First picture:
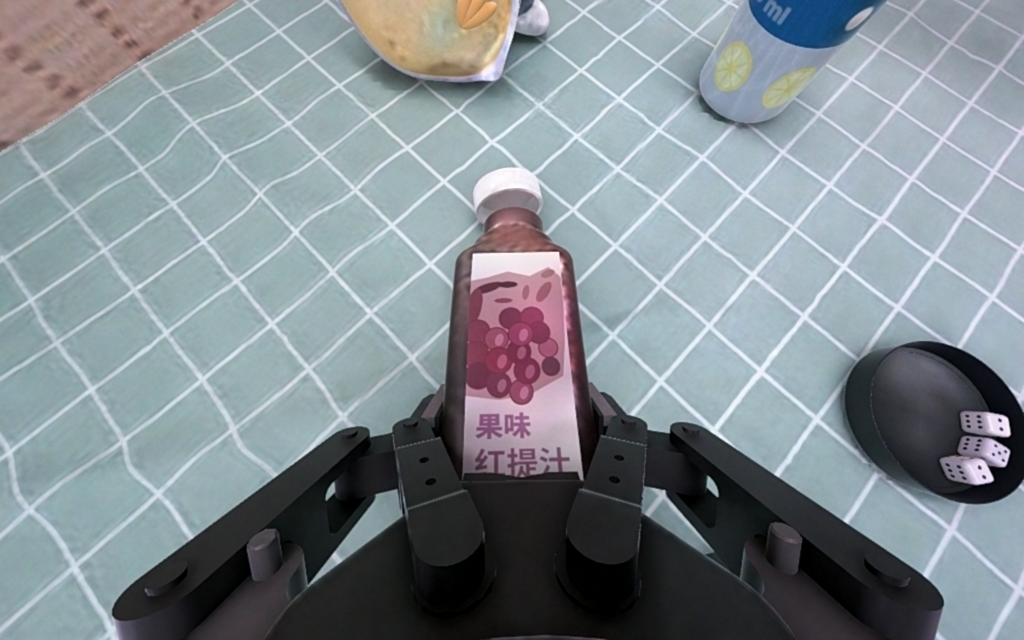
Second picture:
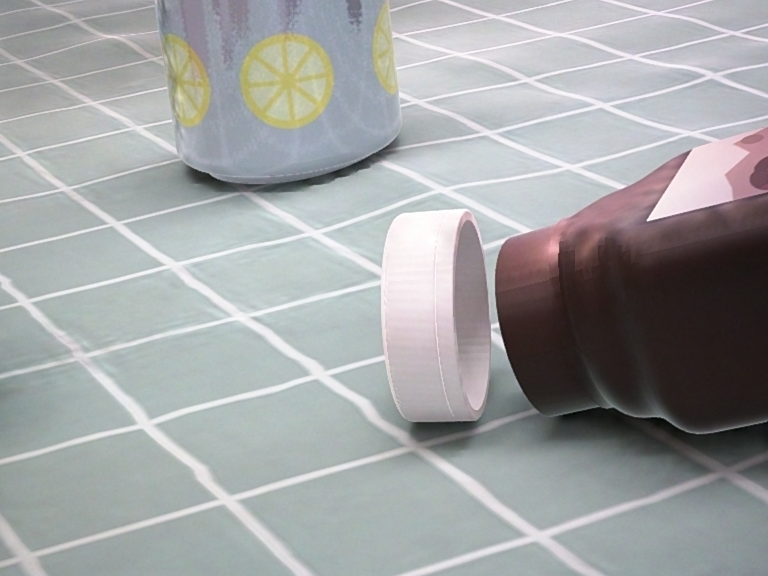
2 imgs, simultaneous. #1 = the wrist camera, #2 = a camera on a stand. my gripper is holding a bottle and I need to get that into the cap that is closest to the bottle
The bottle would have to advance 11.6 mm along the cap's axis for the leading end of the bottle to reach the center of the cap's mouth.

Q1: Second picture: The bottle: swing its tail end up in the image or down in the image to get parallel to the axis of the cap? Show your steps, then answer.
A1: Leading end at [533, 325]
30 mm back along its center line: [681, 292]
If it were straight, that would be at [691, 319]
The difference has a component of 28.0 px up in the image
At about 5.33 px/mm, that's 28.0 / 5.33 = 5.3 mm
Its tail end leans asin(5.3 / 30) = 10° that way, so its leading end points down in the image
So: Down
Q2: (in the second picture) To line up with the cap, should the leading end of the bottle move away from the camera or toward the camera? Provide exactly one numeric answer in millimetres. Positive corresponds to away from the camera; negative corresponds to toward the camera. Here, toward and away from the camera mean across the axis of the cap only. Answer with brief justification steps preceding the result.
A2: The second picture: leading end at [533, 325], cap at [472, 314]
The first picture: leading end at [513, 229], cap at [509, 210]
Let g be the gap along the axis, d the offset away from the second picture's camera, and s the offset downward in the second picture
s ≈ 2.6 mm
In the second picture it looks 11.7 mm out along the axis: 0.98 g + 0.18 d = 11.7
In the first picture it looks 0.3 mm across the axis (right is positive): 0.89 d - 0.45 s = 0.3
Solving: g = 11.6 mm, d = 1.7 mm
So: -1.7
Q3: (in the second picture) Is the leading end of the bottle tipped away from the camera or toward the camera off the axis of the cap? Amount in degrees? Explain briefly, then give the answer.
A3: If it were straight, the bottle would be seen about 81° from end-on
It's seen about 69° from end-on
Its tail end leans 81 - 69 = 12° toward the camera, so its leading end points away from the camera
So: Away, 12°
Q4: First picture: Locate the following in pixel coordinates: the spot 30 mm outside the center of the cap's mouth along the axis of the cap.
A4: [517, 255]
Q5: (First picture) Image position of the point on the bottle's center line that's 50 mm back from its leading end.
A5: [515, 301]
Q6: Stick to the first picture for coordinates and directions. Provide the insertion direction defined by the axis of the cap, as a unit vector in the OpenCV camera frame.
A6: [-0.16, -0.96, 0.23]
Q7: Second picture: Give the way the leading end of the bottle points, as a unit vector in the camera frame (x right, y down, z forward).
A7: [-0.88, 0.22, 0.42]
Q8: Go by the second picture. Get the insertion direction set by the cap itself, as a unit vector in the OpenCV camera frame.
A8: [-0.97, 0.04, 0.22]
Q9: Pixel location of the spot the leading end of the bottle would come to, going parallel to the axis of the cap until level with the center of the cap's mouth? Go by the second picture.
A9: [474, 328]
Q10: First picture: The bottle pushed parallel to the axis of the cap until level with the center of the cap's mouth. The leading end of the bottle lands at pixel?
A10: [510, 213]
